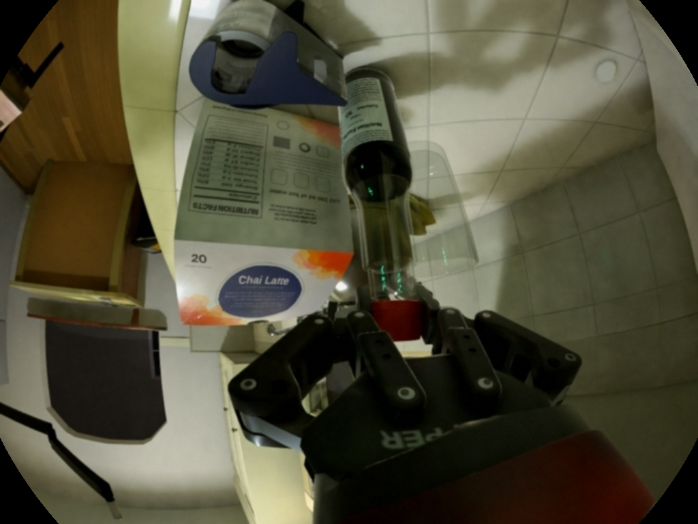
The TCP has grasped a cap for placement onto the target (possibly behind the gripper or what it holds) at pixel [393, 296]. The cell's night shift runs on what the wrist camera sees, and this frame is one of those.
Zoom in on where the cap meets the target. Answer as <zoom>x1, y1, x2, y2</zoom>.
<zoom>350, 260, 450, 360</zoom>
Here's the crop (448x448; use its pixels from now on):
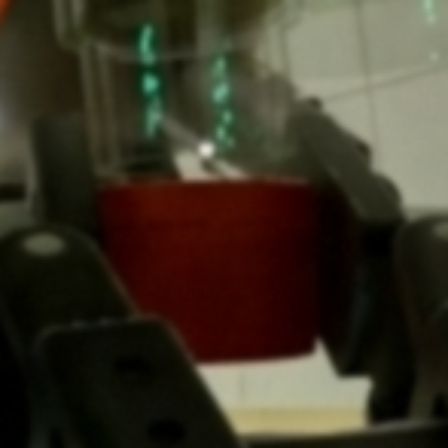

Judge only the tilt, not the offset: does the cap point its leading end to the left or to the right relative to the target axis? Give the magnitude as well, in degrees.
4° right

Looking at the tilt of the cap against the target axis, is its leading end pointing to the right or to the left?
right

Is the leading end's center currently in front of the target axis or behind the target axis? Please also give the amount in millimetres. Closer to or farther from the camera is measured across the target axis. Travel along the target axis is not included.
Hard to tell from this view: probably between 2 mm in front and 14 mm behind. I'd look again from closer, or from another side.
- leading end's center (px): (195, 189)
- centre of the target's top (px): (195, 162)
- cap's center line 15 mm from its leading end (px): (198, 302)
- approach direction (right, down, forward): [-0.07, -0.97, 0.24]
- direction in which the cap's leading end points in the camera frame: [0.00, -0.97, 0.23]
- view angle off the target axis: 84°
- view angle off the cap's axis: 85°
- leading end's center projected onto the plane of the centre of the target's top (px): (194, 170)
